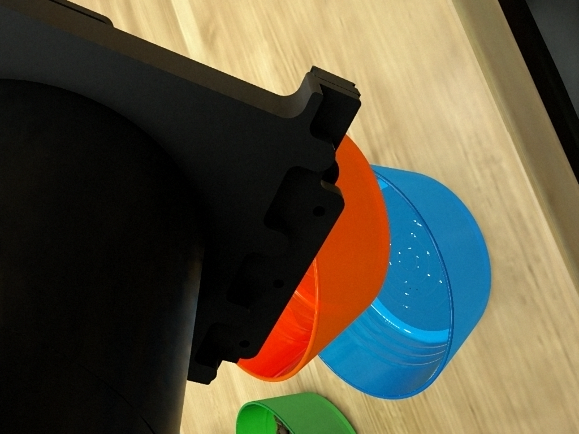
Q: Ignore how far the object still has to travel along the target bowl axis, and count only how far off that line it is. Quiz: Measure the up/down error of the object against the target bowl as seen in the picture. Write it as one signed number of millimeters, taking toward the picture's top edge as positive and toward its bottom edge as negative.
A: +33.3 mm
